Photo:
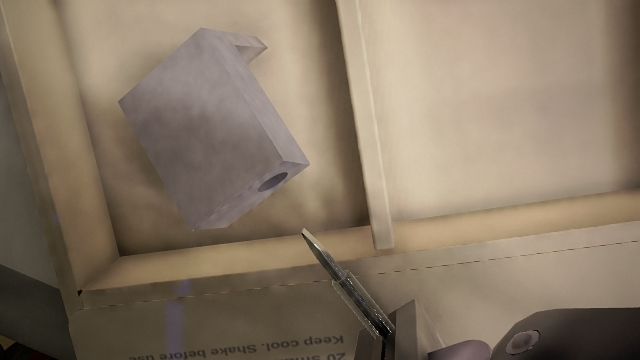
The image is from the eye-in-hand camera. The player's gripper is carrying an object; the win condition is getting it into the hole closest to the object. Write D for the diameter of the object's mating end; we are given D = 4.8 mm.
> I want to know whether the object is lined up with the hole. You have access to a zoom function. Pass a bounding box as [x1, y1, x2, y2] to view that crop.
[190, 120, 430, 360]
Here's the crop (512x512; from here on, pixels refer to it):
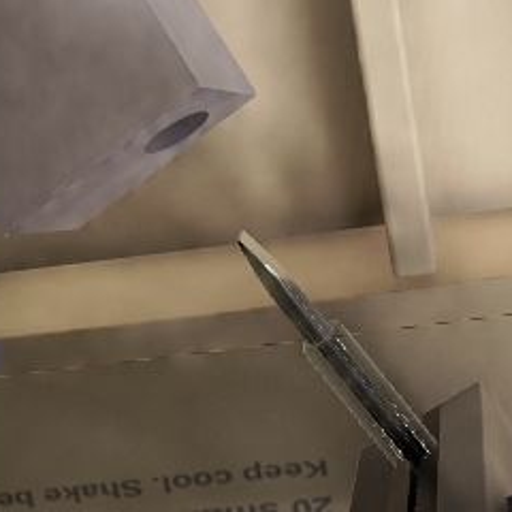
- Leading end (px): (240, 236)
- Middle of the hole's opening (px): (176, 132)
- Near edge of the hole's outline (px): (171, 123)
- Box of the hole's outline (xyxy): [144, 111, 208, 153]
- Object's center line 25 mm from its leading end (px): (390, 423)
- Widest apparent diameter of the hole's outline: 74 px
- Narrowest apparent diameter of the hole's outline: 20 px
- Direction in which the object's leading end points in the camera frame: [-0.60, -0.77, -0.22]
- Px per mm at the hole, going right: 10.2
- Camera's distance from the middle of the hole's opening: 11.9 cm
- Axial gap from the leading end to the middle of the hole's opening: 12.0 mm
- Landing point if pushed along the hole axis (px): (176, 132)
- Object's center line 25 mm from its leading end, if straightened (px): (382, 467)
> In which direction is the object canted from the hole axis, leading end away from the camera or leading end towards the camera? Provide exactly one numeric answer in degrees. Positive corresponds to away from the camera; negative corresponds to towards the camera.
-25
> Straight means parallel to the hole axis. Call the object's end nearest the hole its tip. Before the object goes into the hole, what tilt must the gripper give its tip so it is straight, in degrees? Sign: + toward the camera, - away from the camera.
-25°
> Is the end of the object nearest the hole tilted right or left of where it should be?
left
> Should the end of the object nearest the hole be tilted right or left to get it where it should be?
right
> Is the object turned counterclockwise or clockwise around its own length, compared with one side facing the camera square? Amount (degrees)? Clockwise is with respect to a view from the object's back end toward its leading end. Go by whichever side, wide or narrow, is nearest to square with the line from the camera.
Counterclockwise, 21 degrees
